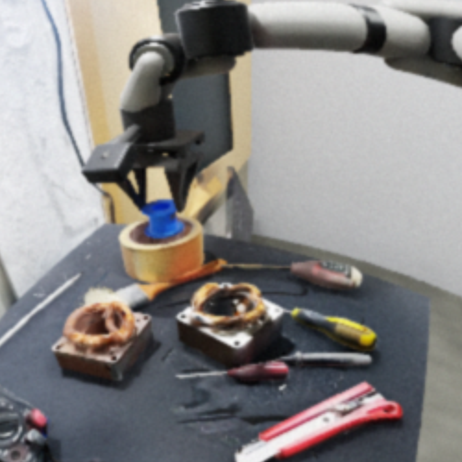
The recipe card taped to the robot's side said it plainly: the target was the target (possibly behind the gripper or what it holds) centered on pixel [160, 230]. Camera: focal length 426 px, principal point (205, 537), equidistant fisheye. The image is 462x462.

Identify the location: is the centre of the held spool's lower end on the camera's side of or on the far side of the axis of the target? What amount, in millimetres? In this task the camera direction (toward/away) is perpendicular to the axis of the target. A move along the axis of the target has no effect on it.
Can't tell exactly from this view: probably between 2.0 mm to the camera's side and 21.0 mm to the far side. A closer look or another angle would help.
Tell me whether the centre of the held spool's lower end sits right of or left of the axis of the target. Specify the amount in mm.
Can't tell exactly from this view: somewhere between 4.0 mm right and 14.0 mm right. I'd look again from closer, or from another side.
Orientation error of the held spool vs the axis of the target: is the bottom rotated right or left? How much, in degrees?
1° right
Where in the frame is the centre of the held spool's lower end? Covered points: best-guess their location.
(164, 229)
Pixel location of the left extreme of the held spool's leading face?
(144, 232)
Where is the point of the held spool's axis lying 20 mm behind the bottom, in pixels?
(162, 216)
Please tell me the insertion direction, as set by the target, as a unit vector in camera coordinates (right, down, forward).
[0.04, 0.36, 0.93]
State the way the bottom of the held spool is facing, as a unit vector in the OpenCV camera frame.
[0.06, 0.36, 0.93]
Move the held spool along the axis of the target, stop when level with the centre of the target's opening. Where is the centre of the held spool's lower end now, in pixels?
(164, 229)
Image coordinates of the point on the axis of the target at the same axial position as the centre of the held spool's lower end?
(160, 230)
